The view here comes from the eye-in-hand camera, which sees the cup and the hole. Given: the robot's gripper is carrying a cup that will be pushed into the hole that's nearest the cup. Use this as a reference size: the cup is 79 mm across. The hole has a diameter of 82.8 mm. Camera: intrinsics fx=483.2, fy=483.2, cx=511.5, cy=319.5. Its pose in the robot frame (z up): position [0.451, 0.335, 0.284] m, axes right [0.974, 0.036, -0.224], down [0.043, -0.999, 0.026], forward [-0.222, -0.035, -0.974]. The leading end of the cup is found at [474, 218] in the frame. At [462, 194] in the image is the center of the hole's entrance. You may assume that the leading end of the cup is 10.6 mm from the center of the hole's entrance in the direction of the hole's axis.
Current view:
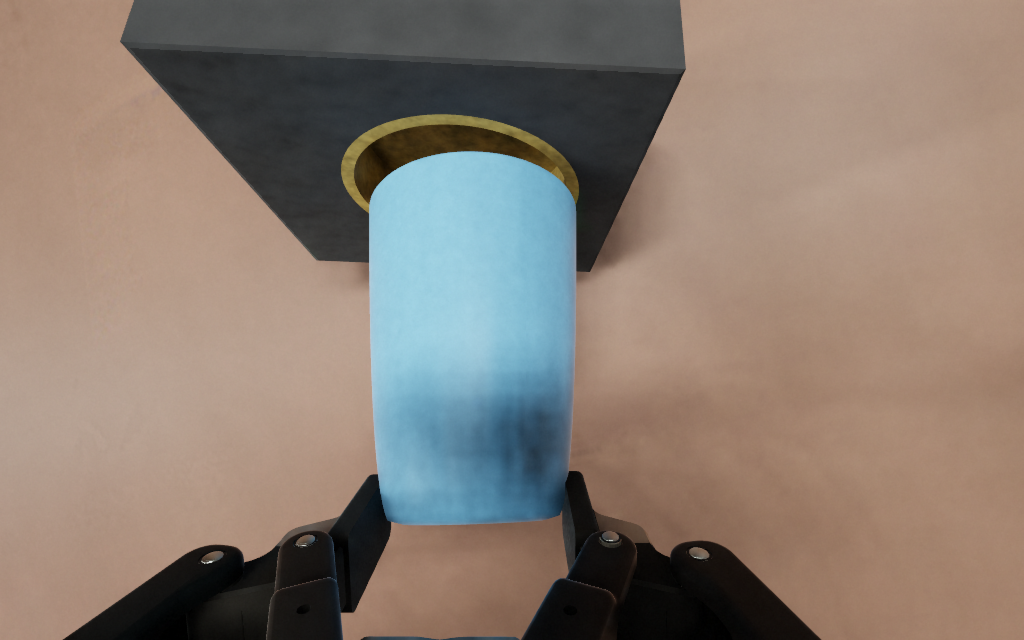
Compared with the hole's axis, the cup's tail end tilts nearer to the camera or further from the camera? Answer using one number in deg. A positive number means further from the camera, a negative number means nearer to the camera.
-5

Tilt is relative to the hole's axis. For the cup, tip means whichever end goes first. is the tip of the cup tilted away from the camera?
yes

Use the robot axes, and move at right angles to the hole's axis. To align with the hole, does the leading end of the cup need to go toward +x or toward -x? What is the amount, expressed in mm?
5.2 mm -x

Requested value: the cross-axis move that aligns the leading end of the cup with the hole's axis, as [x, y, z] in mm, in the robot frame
[-5.2, 0.0, 1.2]

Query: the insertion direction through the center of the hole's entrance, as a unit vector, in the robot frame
[-0.07, 0.95, -0.31]

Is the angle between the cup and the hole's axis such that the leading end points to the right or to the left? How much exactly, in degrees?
3 degrees left

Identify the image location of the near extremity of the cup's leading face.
[480, 150]

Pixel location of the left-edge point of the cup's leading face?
[370, 214]

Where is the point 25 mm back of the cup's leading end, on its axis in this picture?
[474, 276]

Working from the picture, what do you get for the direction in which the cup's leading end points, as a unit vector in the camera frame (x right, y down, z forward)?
[-0.03, -0.93, 0.36]

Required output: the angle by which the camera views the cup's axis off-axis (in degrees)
57

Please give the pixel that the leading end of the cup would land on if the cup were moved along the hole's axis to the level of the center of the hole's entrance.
[475, 195]
